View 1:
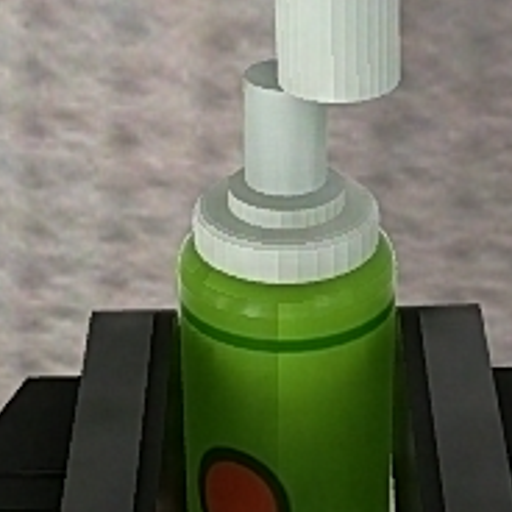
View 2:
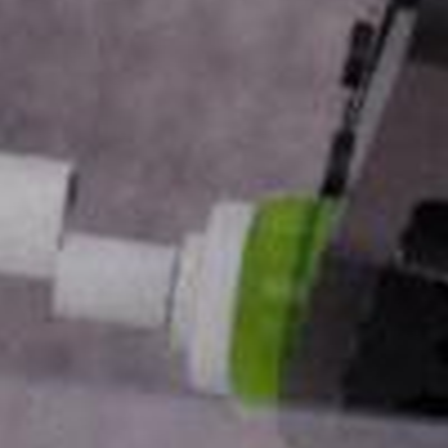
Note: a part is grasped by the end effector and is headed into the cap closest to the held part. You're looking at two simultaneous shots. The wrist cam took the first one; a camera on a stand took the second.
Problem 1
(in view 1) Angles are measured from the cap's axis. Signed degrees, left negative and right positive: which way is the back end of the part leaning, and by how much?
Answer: -2°

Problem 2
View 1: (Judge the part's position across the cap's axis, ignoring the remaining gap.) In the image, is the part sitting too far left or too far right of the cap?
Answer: Left

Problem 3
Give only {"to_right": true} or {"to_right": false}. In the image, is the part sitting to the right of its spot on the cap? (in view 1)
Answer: {"to_right": false}

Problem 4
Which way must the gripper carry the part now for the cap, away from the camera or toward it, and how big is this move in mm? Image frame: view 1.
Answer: Toward the camera, 1.6 mm.

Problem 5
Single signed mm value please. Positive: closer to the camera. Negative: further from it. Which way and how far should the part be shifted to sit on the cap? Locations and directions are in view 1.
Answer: 1.6

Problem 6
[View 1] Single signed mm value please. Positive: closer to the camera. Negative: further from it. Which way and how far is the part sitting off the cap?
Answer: -1.6
